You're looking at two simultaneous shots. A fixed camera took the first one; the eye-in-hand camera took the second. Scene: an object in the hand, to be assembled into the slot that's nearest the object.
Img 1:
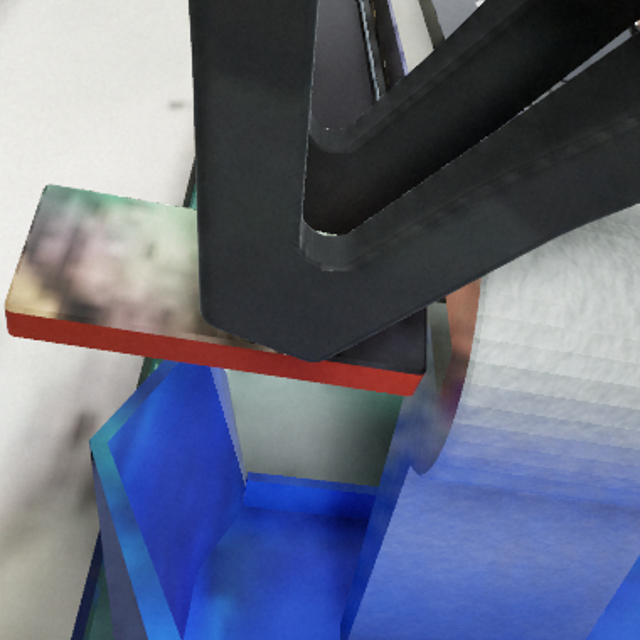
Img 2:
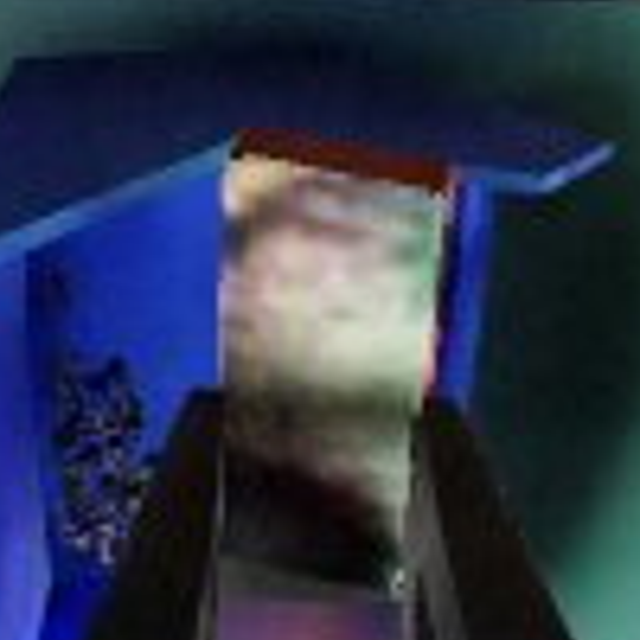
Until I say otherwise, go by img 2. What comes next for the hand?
Turn the object 18° counterclockwise, as seen from its tail end. Then push it straight in.

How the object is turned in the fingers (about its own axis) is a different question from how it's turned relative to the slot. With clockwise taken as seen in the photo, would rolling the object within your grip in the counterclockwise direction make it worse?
No
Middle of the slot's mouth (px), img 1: (438, 323)
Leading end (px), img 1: (421, 322)
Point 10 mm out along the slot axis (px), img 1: (359, 310)
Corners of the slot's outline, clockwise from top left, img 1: (440, 255), (452, 352), (437, 397), (427, 298)
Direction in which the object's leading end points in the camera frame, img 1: [0.97, 0.17, 0.18]
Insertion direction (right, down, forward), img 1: [0.97, 0.17, 0.15]
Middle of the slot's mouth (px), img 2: (311, 575)
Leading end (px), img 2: (312, 559)
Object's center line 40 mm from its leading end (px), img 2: (335, 229)
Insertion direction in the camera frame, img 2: [-0.07, 0.88, 0.47]
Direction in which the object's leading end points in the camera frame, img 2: [-0.05, 0.87, 0.49]
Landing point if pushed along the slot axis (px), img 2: (310, 574)
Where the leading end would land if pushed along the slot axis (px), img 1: (438, 324)
